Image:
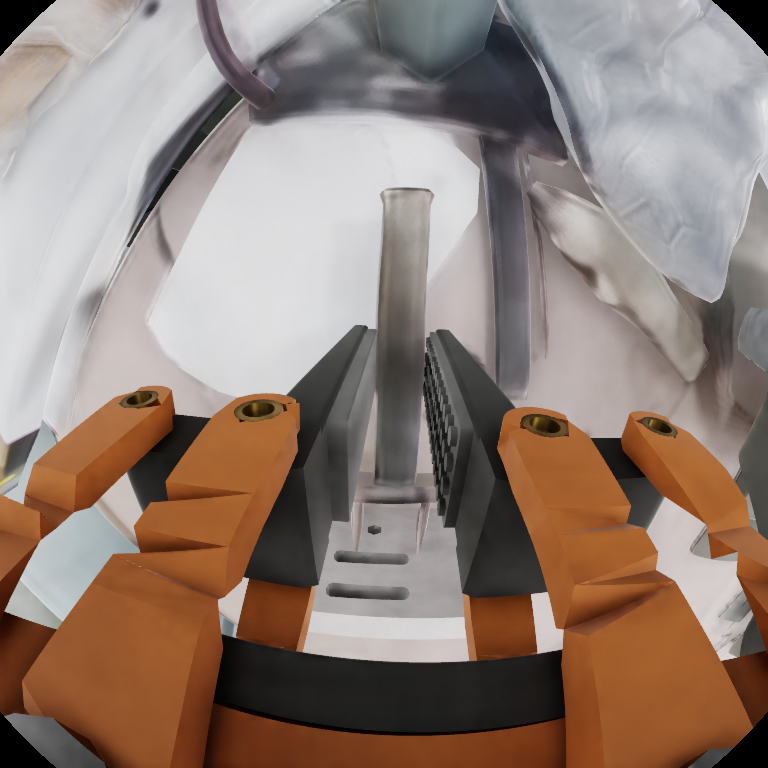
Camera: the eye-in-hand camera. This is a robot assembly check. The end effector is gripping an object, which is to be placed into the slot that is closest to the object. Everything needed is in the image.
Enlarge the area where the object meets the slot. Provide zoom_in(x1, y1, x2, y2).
zoom_in(180, 320, 530, 670)
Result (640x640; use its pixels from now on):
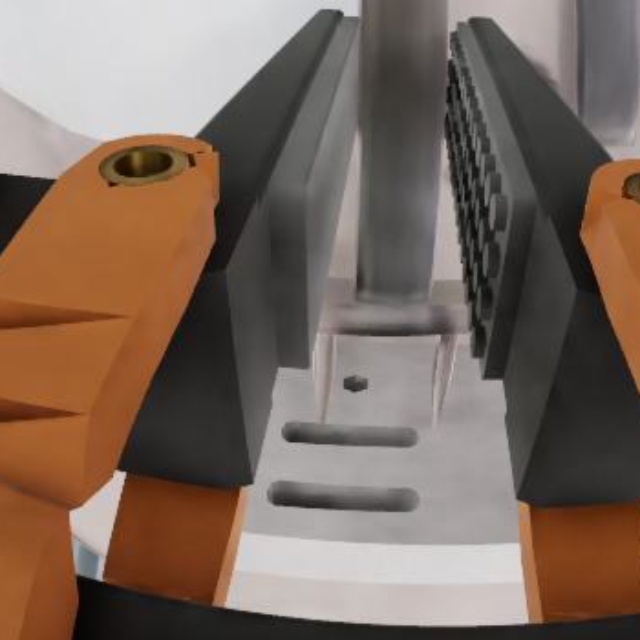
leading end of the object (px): (378, 425)
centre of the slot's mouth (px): (349, 435)
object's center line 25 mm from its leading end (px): (383, 329)
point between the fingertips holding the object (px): (402, 78)
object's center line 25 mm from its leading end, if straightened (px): (381, 333)
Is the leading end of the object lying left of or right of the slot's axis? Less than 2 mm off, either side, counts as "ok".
right
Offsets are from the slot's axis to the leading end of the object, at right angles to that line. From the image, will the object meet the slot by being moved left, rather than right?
Yes
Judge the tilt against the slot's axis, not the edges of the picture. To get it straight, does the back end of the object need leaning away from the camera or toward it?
Toward the camera
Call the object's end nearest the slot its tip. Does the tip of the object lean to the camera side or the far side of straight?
It leans to the camera side, by 4°.
